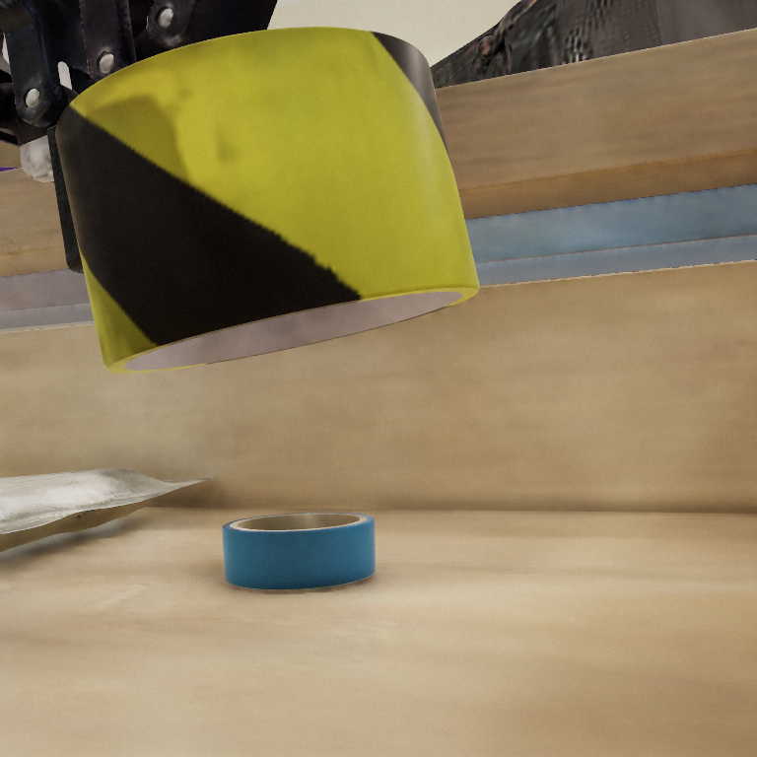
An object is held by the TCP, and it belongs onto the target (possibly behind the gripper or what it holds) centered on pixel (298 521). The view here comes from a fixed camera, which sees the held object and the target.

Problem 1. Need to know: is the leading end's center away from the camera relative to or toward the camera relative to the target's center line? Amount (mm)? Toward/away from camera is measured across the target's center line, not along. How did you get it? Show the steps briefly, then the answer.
Leading end at [296, 333], target at [298, 521]
Gap along the axis ≈ 43.0 mm
Pushed straight on, it lands at [303, 520]
Its miss has a component of 0.7 px away from the camera
Scale that way ≈ 0.54 px/mm
Offset = 0.7 / 0.54 = 1.3 mm
=> away, 1.3 mm

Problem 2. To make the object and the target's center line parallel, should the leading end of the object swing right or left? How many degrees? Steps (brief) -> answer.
Leading end at [296, 333]
50 mm back along its center line: [250, 123]
If it were straight, that would be at [288, 119]
The difference has a component of 38.4 px left
At about 4.33 px/mm, that's 38.4 / 4.33 = 8.9 mm
Its top leans asin(8.9 / 50) = 10° that way, so its leading end points right
=> left, 10°
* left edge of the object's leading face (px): [108, 373]
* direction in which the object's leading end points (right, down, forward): [0.22, 0.98, -0.02]
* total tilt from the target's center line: 10°
